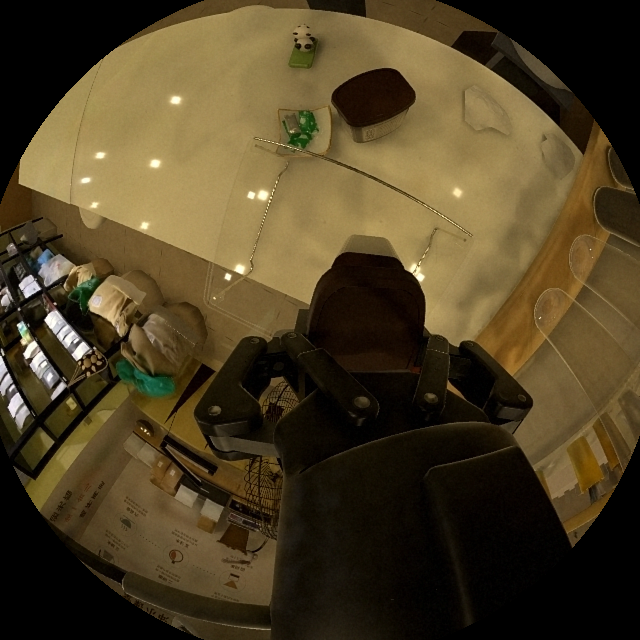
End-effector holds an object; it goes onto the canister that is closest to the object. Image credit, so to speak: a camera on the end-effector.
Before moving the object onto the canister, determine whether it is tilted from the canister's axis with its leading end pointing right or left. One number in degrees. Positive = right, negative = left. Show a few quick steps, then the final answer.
Leading end at (362, 341)
10 mm back along its center line: (364, 351)
If it were straight, that would be at (361, 350)
The difference has a component of 3.0 px right
At about 1.68 px/mm, that's 3.0 / 1.68 = 1.8 mm
Its tail end leans asin(1.8 / 10) = 10° that way, so its leading end points left
Answer: -10
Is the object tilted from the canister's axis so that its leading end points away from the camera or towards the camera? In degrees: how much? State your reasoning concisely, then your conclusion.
Leading end at (362, 341)
10 mm back along its center line: (364, 351)
If it were straight, that would be at (361, 350)
The difference has a component of 0.8 px away from the camera
At about 1.37 px/mm, that's 0.8 / 1.37 = 0.6 mm
Its tail end leans asin(0.6 / 10) = 3° that way, so its leading end points towards the camera
Answer: towards, 3°
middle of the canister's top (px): (364, 311)
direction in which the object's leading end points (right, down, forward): [0.01, -0.53, 0.85]
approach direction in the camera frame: [0.19, -0.47, 0.86]
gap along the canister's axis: 43.3 mm
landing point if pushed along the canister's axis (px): (364, 311)
